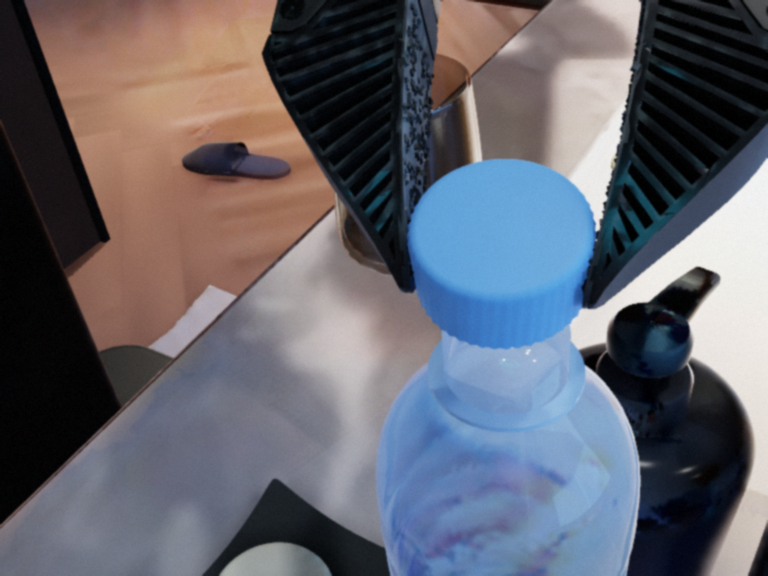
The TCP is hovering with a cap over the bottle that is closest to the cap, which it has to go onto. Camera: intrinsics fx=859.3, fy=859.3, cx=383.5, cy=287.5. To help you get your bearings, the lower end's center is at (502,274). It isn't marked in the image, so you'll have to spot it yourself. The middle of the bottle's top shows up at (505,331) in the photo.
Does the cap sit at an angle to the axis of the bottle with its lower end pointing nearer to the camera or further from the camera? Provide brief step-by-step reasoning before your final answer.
If it were straight, the cap would be seen about 51° from end-on
It's seen about 36° from end-on
Its upper end leans 51 - 36 = 15° nearer to the camera, so its lower end points further from the camera
Answer: Further
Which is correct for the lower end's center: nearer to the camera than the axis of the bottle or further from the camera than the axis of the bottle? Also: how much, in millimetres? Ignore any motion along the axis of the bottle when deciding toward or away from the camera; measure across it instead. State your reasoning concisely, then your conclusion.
Lower end at (502,274), bottle at (505,331)
Gap along the axis ≈ 21.6 mm
Pushed straight on, it lands at (502,363)
Its miss has a component of 31.7 px nearer to the camera
Scale that way ≈ 3.6 px/mm
Offset = 31.7 / 3.6 = 8.8 mm
Answer: Nearer, 8.8 mm
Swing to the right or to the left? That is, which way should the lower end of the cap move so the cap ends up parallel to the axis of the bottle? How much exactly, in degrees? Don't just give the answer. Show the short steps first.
Lower end at (502,274)
10 mm back along its center line: (500,238)
If it were straight, that would be at (502,228)
The difference has a component of 1.8 px to the left
At about 6.12 px/mm, that's 1.8 / 6.12 = 0.3 mm
Its upper end leans asin(0.3 / 10) = 2° that way, so its lower end points to the right
Answer: Left, 2°
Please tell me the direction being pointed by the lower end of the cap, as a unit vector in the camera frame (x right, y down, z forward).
[0.14, 0.58, 0.80]
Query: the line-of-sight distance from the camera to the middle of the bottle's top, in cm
17.1 cm
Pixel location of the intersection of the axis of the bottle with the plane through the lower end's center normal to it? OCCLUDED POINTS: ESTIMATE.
(506,244)
